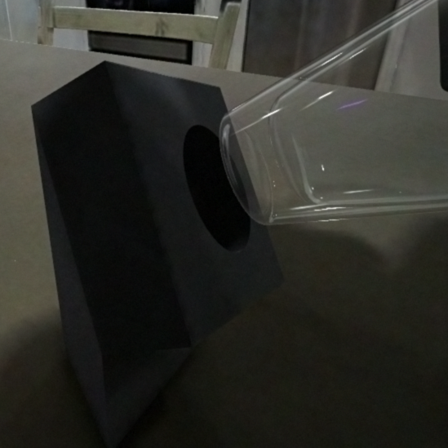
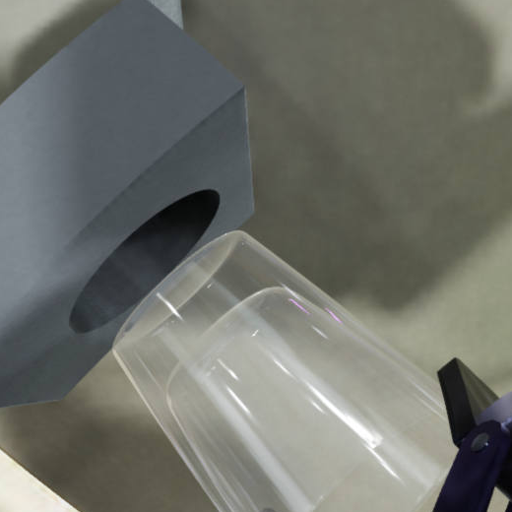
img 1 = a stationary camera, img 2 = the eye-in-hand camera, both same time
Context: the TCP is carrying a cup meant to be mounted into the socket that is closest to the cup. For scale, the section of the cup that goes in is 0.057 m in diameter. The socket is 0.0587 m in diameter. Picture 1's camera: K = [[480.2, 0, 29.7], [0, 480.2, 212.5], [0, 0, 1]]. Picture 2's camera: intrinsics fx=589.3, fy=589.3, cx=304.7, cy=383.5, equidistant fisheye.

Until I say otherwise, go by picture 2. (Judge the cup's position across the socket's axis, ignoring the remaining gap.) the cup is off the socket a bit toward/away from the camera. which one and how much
toward, 4.2 mm
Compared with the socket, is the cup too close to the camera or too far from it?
Too close
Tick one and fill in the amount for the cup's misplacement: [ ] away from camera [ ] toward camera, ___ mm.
Toward camera, 4.2 mm
